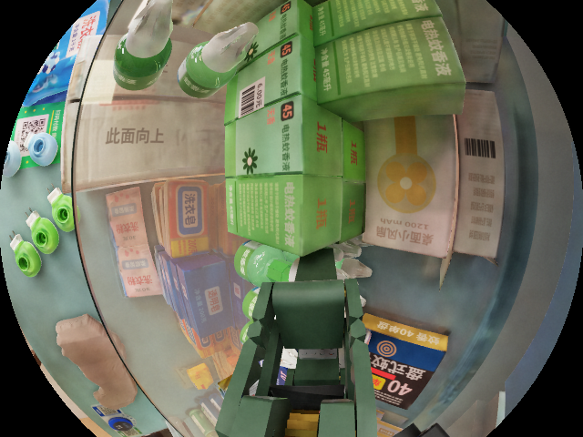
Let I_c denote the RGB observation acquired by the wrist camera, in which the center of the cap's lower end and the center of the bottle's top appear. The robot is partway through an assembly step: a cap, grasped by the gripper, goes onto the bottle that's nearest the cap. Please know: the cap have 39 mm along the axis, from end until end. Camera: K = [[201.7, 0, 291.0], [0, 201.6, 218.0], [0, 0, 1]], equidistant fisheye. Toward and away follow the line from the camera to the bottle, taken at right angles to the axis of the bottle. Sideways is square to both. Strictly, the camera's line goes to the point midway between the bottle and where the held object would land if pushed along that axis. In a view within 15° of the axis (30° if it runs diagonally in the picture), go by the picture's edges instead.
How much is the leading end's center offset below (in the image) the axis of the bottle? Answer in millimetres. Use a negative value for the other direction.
-4
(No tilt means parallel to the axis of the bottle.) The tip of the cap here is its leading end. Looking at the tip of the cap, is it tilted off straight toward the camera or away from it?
Toward
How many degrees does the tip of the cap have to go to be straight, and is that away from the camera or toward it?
9°, away from the camera
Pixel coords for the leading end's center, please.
(297, 274)
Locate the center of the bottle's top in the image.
(289, 276)
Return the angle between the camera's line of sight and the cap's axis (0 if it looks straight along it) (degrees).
63
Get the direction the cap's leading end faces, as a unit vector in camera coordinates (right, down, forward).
[-0.86, -0.05, 0.51]
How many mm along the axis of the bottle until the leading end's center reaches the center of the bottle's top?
6 mm
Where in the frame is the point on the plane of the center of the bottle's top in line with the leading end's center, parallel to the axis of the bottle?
(291, 271)
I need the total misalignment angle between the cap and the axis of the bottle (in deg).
13
